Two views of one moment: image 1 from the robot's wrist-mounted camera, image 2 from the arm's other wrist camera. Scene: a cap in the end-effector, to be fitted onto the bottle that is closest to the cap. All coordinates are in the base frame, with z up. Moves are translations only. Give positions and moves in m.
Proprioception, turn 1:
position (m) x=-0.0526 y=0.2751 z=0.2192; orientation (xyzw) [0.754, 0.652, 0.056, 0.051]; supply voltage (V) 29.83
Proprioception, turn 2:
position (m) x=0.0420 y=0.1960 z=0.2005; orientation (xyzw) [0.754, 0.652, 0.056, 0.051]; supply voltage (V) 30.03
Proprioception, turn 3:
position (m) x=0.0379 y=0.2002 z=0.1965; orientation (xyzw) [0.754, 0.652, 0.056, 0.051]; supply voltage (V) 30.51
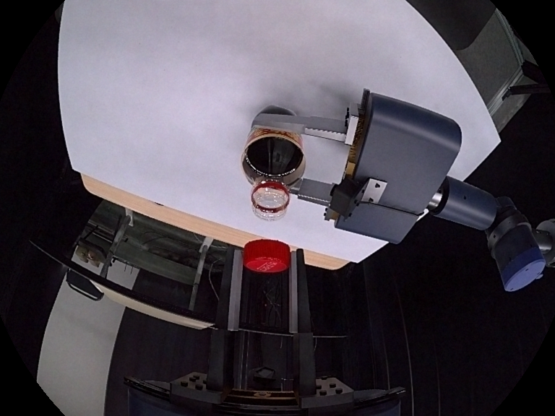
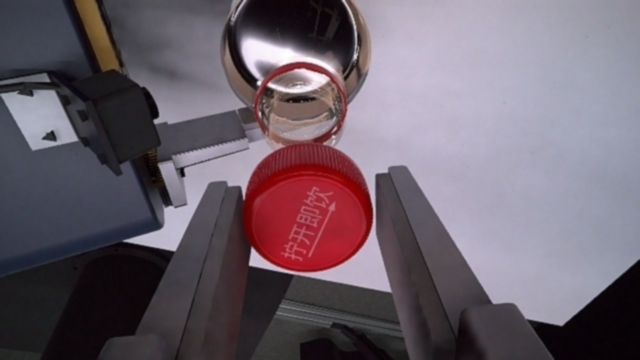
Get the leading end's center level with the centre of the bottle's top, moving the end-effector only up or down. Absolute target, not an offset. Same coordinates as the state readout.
x=0.0379 y=0.2002 z=0.1642

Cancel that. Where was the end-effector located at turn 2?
x=0.0420 y=0.1960 z=0.2005

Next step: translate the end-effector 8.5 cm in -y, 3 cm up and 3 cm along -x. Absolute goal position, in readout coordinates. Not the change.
x=0.0079 y=0.1152 z=0.2265
